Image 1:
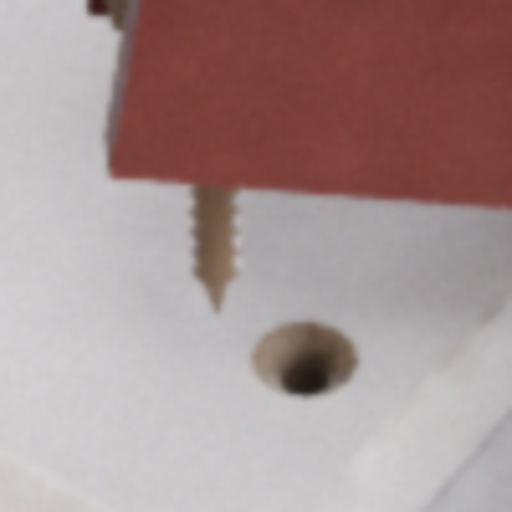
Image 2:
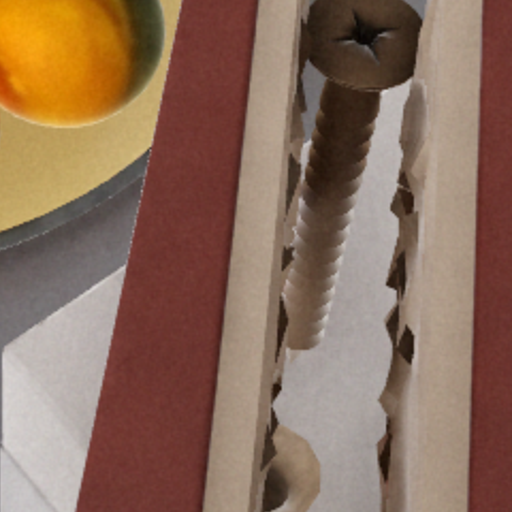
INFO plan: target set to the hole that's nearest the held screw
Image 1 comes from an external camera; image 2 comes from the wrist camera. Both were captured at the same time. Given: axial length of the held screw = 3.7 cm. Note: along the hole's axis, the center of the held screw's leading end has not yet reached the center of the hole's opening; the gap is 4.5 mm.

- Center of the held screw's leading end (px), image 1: x=217, y=316
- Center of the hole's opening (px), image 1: x=304, y=359
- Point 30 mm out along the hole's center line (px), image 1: x=306, y=22
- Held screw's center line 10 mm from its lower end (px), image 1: x=214, y=210
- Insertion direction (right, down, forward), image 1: [-0.01, 0.68, 0.73]
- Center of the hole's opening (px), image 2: x=266, y=473
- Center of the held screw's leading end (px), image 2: x=290, y=363
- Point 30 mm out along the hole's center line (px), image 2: x=320, y=233
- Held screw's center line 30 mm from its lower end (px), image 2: x=349, y=105
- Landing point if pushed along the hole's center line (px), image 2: x=283, y=395
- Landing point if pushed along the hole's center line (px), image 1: x=218, y=361
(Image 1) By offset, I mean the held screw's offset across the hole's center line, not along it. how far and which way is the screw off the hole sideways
6 mm left
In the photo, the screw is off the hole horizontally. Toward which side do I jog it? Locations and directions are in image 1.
The right side
